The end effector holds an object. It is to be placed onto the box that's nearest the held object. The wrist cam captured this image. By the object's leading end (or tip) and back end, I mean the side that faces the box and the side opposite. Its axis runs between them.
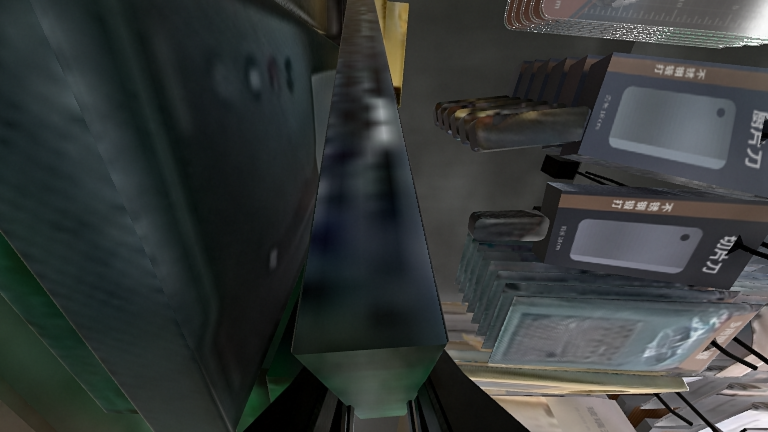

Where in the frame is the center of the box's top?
(325,133)
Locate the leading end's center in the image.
(351,134)
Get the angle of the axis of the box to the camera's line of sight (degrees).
79.6°
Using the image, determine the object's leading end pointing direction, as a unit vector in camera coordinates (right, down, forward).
[-1.00, 0.06, -0.03]
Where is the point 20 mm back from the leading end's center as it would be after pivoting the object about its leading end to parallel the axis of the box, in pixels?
(381,136)
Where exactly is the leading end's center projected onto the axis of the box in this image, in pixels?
(352,135)
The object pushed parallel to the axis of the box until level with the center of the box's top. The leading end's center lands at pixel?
(324,132)
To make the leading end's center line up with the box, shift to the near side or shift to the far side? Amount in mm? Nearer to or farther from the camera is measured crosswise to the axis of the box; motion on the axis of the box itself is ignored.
Hard to tell from this view: probably between 5 mm to the near side and 10 mm to the far side. A closer look or another angle would help.
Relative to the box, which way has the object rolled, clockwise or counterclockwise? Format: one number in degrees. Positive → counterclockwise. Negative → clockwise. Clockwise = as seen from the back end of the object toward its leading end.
19.3
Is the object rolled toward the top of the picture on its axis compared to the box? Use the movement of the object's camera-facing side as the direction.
No
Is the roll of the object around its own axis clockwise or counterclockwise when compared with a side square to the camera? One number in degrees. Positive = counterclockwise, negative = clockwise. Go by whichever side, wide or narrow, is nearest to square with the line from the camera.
29.9
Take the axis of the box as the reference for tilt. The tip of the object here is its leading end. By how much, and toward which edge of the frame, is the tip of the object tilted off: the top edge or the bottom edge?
6.6° toward the bottom edge
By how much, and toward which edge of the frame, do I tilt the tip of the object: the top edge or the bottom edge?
6.6° toward the top edge
